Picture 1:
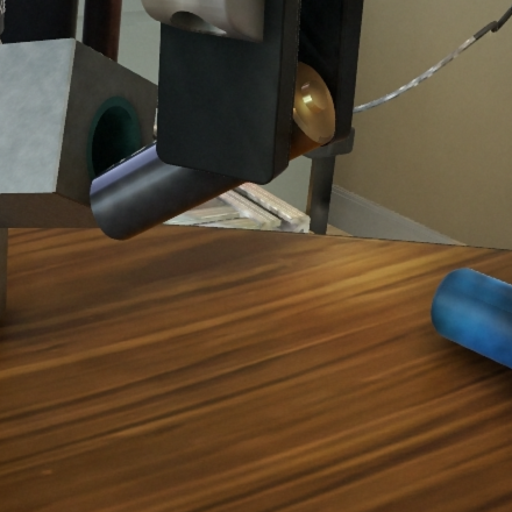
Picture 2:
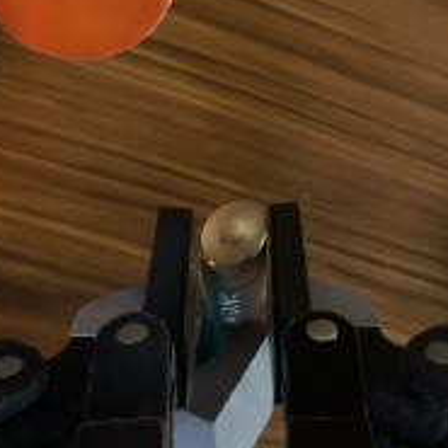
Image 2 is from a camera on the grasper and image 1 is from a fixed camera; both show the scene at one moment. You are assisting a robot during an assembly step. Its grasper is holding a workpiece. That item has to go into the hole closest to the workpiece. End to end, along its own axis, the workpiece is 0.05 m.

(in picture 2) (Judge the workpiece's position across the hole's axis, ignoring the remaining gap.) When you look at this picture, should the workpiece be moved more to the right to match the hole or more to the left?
left
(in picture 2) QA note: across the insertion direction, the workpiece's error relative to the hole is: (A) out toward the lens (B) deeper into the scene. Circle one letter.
B
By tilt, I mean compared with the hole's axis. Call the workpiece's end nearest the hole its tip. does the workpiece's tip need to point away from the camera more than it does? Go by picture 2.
no
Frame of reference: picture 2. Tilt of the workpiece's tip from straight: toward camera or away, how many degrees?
Away, 23°
